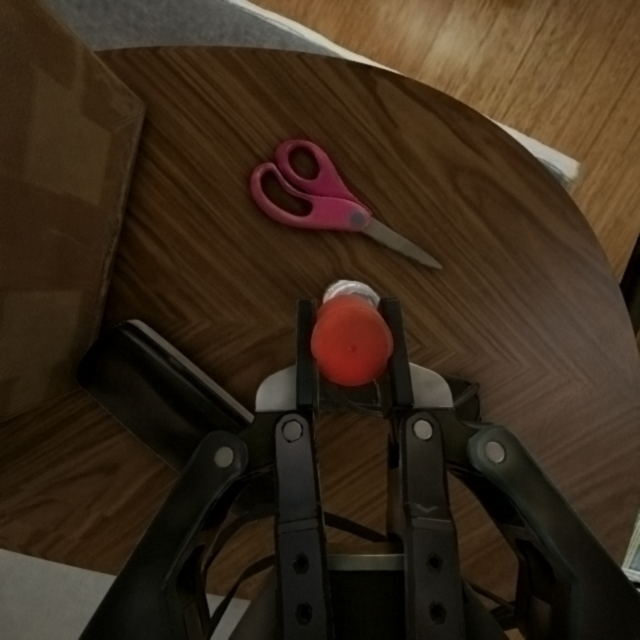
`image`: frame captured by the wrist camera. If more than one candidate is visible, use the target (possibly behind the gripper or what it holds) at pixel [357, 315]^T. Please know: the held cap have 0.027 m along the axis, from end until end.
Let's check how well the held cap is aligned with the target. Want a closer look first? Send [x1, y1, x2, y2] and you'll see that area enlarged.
[260, 260, 390, 390]
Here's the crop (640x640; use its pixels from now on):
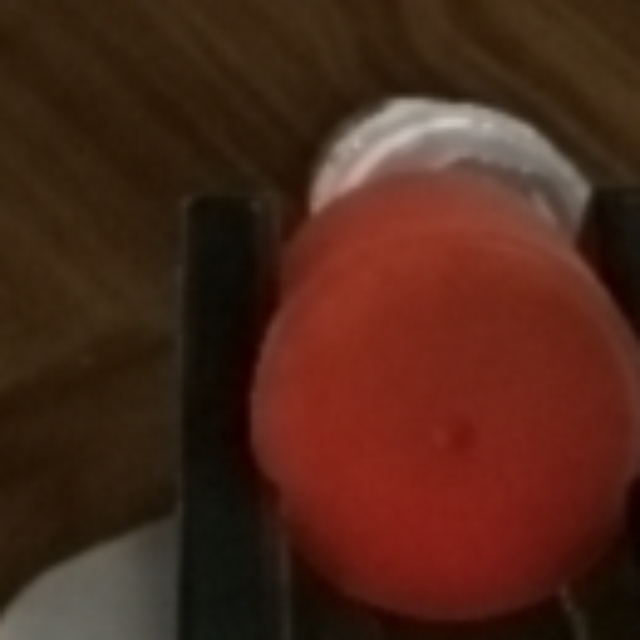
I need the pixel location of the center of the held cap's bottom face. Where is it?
[427, 334]
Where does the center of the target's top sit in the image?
[477, 272]
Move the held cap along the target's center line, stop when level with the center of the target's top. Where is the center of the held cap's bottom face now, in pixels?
[424, 328]
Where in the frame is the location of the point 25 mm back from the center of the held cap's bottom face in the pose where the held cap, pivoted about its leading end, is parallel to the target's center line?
[456, 391]
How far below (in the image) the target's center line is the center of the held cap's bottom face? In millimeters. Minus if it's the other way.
4.6
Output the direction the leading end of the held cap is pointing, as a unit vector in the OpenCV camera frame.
[0.01, -0.22, 0.97]
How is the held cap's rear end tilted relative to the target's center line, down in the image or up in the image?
down
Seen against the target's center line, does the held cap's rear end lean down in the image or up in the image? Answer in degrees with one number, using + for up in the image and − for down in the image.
-6
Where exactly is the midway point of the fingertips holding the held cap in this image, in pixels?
[429, 255]
